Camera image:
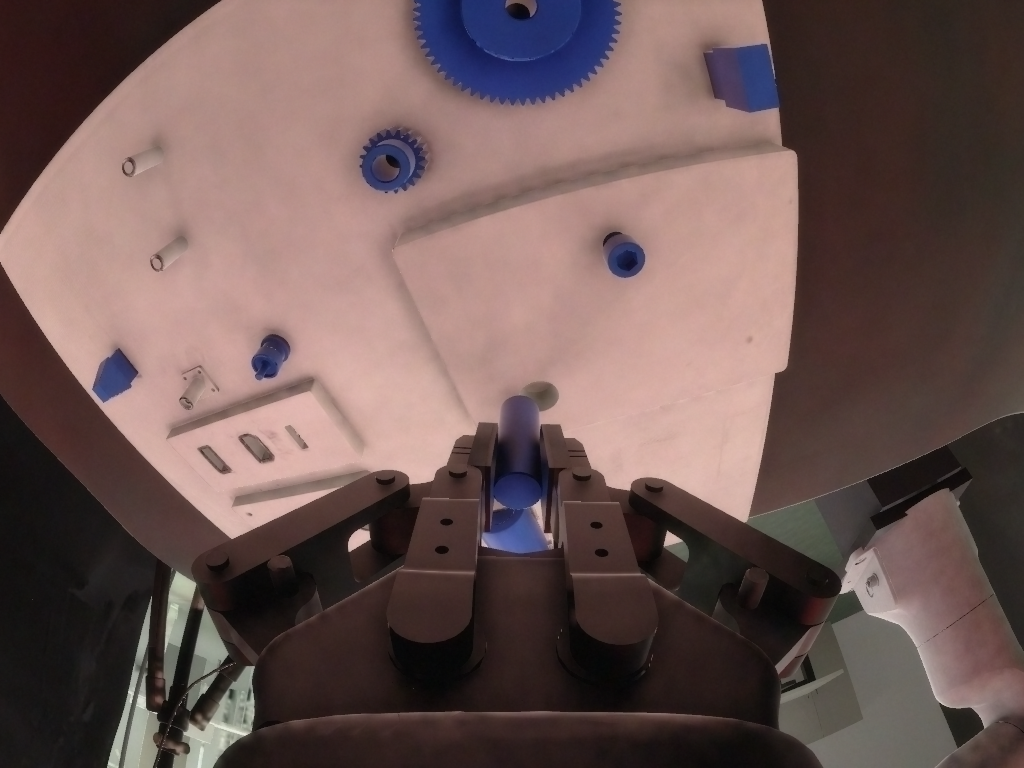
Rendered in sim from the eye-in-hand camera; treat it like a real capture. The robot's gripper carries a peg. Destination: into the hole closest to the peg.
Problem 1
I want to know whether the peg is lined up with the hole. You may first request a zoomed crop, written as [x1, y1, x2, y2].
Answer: [390, 300, 610, 520]
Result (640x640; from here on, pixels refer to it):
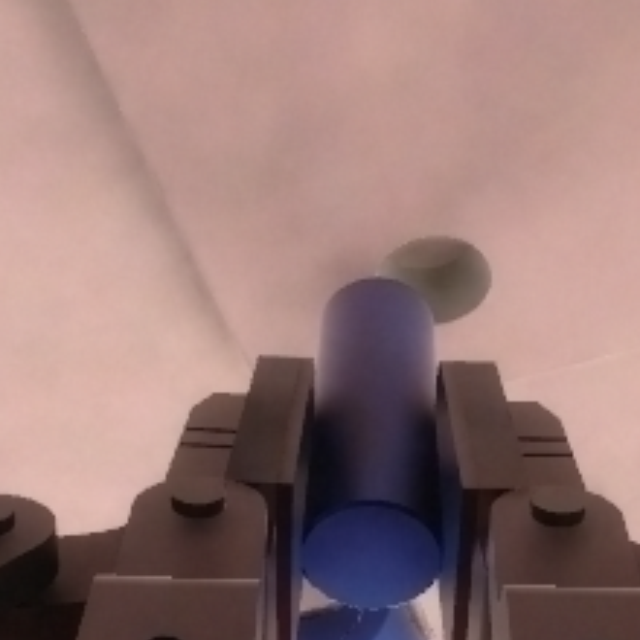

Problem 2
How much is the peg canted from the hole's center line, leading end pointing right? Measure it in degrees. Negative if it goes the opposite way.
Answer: 3

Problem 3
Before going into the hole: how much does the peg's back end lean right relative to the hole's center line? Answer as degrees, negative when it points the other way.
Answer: -3

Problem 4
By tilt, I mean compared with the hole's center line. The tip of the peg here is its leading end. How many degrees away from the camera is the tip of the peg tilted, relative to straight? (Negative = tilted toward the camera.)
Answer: 12°

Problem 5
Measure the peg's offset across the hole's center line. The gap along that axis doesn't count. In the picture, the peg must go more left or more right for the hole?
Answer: More right

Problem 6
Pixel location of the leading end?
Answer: [377, 325]

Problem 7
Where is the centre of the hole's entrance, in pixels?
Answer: [433, 282]

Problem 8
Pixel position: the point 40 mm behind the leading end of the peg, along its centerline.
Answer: [372, 505]

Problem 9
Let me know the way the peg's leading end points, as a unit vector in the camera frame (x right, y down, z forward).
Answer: [0.03, -0.46, 0.89]

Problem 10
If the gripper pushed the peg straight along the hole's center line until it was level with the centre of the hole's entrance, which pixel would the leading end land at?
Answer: [373, 284]
